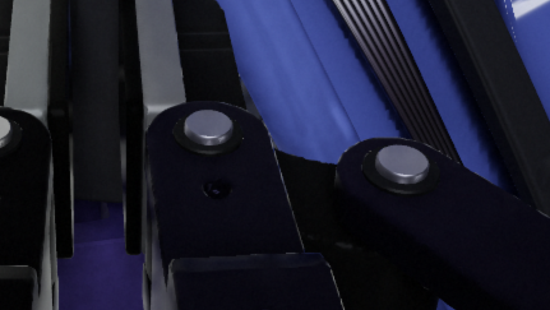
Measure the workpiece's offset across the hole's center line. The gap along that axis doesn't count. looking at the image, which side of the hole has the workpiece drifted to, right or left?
right
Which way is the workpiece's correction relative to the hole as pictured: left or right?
Left
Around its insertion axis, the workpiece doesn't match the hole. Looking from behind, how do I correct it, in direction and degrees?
Counter-clockwise by 19.6°
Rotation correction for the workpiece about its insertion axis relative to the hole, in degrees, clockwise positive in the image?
-19.6
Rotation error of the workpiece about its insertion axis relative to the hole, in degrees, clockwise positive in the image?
+19.6
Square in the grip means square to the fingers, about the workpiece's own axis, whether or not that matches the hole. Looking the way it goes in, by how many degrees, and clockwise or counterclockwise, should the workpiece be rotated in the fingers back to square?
It should be rotated 10.3° counterclockwise back to square.
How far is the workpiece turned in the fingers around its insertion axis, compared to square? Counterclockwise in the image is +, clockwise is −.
-10.3°
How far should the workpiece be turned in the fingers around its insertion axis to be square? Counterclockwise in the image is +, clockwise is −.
10.3°
